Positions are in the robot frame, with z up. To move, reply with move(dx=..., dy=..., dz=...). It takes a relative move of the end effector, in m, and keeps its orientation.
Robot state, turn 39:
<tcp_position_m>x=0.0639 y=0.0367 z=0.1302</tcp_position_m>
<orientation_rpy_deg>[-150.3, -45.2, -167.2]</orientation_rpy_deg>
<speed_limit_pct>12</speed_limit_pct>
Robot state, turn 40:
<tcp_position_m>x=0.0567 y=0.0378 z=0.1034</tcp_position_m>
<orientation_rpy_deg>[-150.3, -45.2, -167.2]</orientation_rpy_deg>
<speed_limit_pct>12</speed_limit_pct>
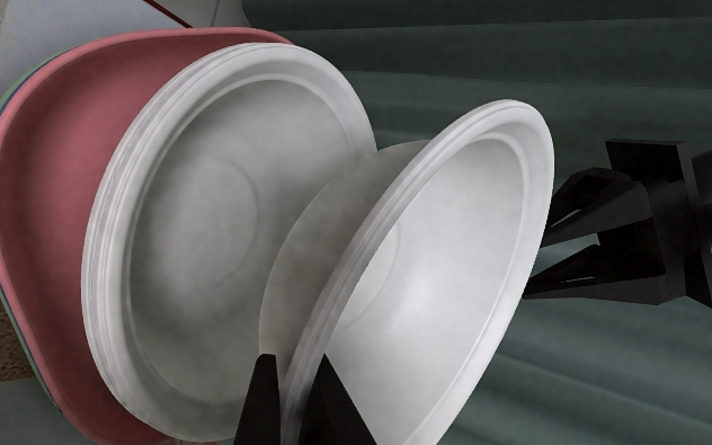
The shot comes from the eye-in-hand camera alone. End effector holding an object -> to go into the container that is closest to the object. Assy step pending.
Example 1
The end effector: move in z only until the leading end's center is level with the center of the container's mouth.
move(dx=0.0000, dy=0.0000, dz=-0.0184)
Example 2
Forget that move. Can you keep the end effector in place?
move(dx=0.0000, dy=0.0000, dz=0.0000)
